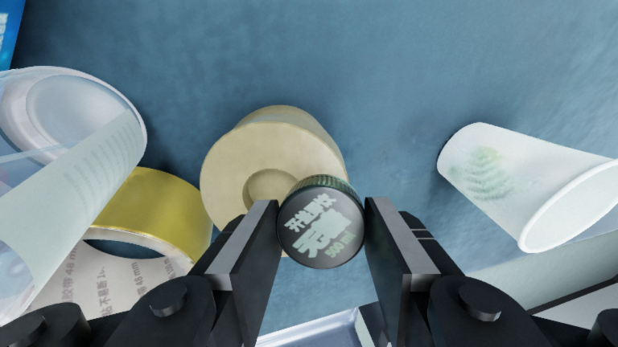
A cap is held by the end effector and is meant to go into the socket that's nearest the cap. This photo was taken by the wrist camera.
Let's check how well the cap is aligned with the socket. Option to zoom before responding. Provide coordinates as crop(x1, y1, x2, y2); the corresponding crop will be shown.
crop(170, 40, 470, 340)
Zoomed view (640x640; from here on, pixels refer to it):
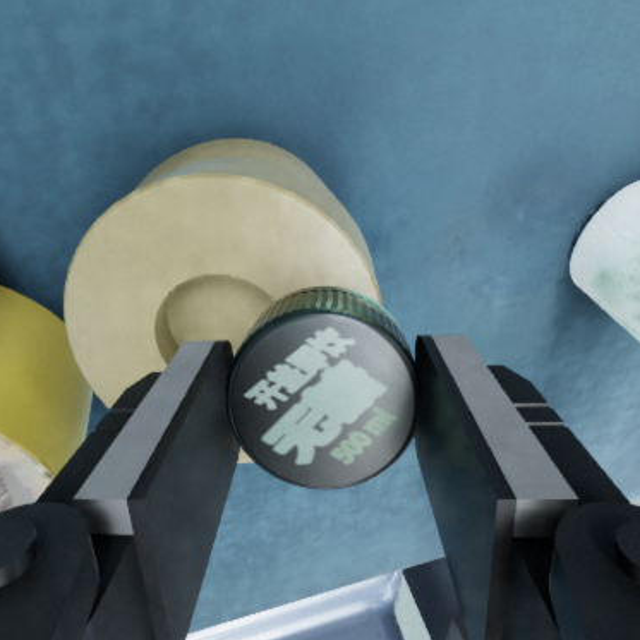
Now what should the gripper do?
Tilt the cap's back end 2.5 degrees to the right and 9.8 degrees away from the viewer, pivoting on its leading end. Shift the cap 2.2 cm to the left and 1.3 cm away from the viewer. Then push it straight in.
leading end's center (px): (325,367)
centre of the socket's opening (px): (222,337)
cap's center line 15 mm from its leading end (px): (324,404)
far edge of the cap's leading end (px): (305,440)
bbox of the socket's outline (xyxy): [154, 274, 290, 395]
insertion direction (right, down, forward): [0.06, -0.38, 0.92]
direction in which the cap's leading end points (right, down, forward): [0.07, -0.21, 0.98]
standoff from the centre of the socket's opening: 2.3 cm
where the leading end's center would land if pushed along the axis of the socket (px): (325,313)
